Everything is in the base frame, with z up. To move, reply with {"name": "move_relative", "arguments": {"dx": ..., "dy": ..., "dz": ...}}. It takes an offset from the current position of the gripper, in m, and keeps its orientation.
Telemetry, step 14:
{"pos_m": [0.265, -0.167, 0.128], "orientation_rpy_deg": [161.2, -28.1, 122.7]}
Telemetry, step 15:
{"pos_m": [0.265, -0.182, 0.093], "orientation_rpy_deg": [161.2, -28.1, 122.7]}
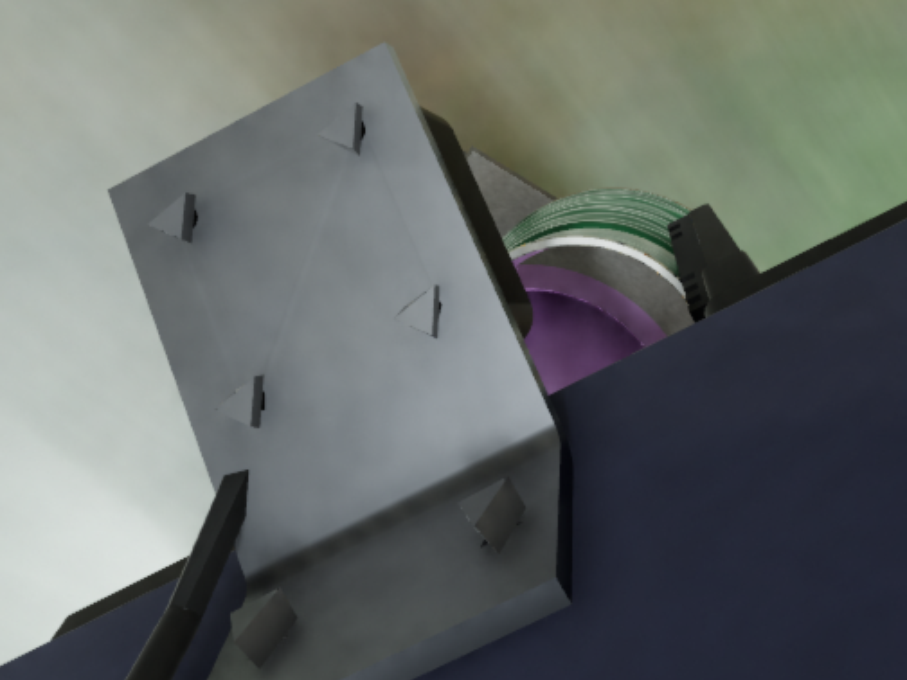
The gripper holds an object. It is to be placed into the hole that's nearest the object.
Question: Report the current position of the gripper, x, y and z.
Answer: [0.265, -0.182, 0.093]
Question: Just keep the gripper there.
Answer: {"name": "move_relative", "arguments": {"dx": 0.000, "dy": 0.000, "dz": 0.000}}
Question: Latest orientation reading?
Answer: [161.2, -28.1, 122.7]
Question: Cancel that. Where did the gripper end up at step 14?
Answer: [0.265, -0.167, 0.128]
